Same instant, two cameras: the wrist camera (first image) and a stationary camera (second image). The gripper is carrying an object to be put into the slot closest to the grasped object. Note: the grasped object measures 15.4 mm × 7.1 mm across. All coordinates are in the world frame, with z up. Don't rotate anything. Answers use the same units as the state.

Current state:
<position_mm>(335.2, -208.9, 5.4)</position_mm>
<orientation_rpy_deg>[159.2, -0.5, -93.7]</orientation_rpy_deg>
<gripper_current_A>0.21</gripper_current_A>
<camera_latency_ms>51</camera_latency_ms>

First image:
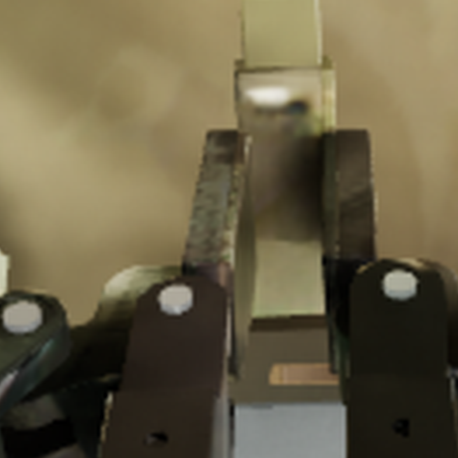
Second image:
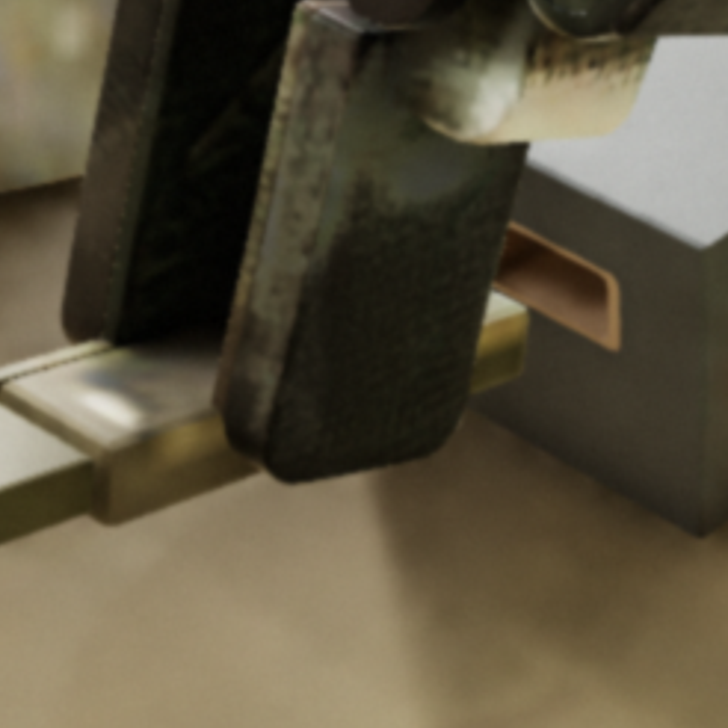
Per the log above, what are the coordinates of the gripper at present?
(335.2, -208.9, 5.4)

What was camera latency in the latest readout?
51 ms
